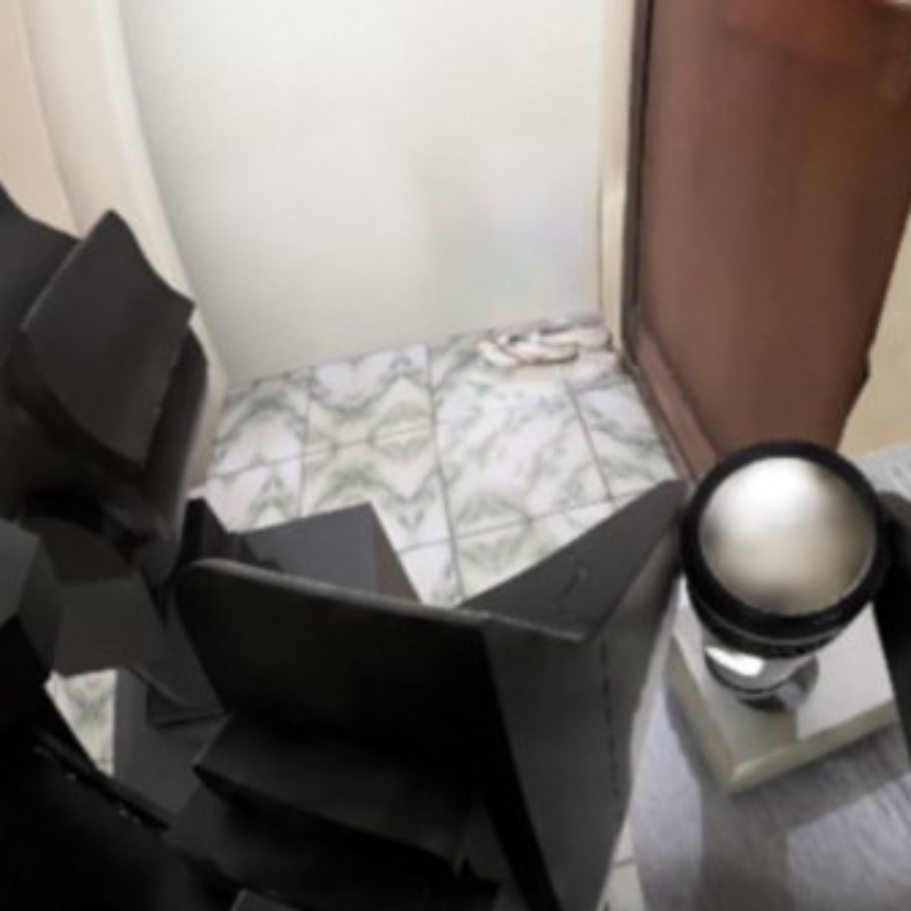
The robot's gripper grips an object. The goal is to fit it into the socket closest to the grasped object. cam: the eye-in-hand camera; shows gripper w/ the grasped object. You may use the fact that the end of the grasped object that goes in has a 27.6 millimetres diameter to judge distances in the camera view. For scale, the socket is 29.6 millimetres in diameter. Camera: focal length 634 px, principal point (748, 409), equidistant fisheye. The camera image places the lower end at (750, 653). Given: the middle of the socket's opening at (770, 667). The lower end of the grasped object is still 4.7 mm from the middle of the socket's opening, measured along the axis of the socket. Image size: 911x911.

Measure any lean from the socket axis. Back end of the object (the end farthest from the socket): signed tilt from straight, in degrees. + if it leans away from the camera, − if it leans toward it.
-16.0°

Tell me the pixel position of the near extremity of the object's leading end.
(736, 696)

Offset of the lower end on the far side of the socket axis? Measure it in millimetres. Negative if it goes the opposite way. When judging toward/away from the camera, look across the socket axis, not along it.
0.1

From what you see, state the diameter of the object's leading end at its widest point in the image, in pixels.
94 px

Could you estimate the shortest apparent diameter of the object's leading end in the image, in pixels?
89 px

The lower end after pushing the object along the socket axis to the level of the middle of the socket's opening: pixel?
(749, 660)

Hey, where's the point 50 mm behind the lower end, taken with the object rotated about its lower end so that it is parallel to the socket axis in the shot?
(777, 561)

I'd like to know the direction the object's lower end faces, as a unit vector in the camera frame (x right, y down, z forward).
[-0.05, 0.53, 0.85]

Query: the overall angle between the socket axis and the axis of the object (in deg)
16.1°
